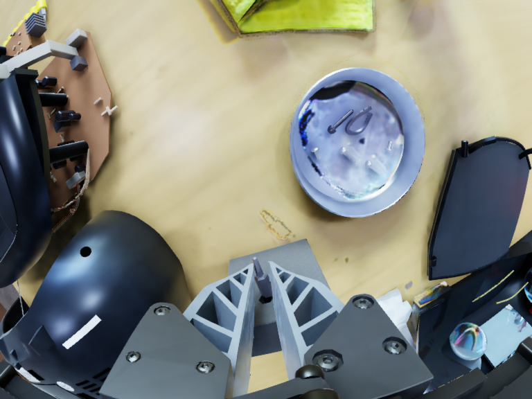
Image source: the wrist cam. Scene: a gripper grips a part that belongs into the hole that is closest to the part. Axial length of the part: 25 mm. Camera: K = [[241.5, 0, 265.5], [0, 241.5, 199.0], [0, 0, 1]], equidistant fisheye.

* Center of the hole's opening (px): (266, 298)
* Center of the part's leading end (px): (268, 294)
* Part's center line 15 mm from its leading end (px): (259, 273)
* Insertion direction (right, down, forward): [0.27, 0.91, 0.32]
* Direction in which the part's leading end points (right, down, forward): [0.30, 0.89, 0.33]
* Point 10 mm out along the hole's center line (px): (260, 284)
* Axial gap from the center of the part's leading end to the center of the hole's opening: 1 mm
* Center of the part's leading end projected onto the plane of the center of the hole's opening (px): (268, 294)
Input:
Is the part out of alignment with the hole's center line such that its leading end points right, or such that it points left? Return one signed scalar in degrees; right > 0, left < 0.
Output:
2
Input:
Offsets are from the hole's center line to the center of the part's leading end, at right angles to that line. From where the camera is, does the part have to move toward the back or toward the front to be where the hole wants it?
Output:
front
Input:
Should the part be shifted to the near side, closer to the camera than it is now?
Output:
Yes
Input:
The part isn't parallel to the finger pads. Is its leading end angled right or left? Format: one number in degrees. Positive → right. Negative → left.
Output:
16
